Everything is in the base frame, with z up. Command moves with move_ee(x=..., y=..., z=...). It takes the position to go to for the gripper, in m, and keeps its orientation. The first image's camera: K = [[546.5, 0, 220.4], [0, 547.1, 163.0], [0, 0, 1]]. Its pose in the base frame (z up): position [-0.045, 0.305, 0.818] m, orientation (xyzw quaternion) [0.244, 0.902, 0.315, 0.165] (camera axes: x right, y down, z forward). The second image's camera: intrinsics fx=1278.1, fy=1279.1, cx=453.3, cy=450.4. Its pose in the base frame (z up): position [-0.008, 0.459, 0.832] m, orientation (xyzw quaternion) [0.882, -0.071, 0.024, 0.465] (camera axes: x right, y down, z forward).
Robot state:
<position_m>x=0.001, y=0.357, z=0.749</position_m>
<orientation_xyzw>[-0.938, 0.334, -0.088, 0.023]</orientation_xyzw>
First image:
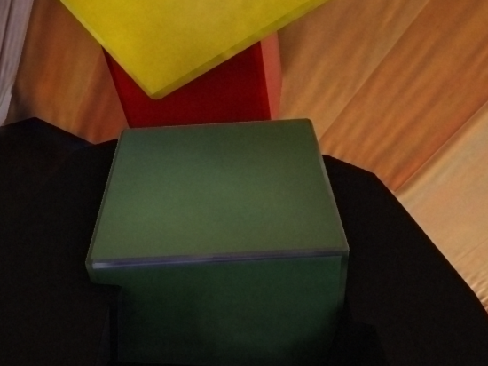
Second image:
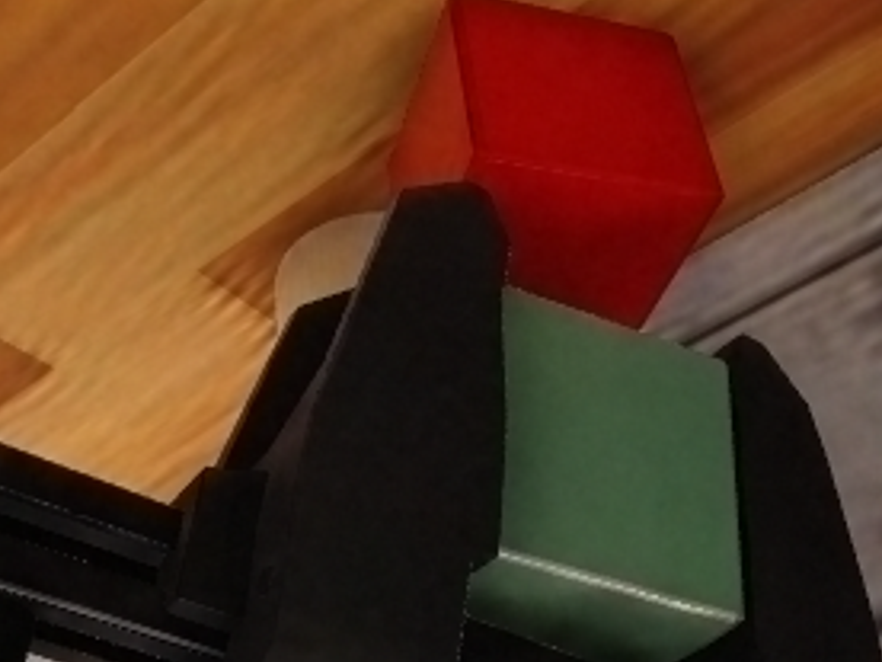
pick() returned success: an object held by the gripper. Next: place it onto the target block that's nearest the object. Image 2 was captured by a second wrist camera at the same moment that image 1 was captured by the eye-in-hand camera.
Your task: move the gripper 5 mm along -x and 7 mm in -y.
move_ee(x=-0.004, y=0.350, z=0.749)
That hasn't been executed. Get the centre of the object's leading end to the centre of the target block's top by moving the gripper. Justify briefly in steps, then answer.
Now at x=0.001, y=0.357, z=0.749
Move by x=0.006, y=-0.007, z=-0.023
x: 0.001 + 0.006 = 0.007
y: 0.357 - 0.007 = 0.350
z: 0.749 - 0.023 = 0.726
Final answer: move_ee(x=0.007, y=0.350, z=0.726)
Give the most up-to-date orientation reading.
[-0.938, 0.334, -0.088, 0.023]
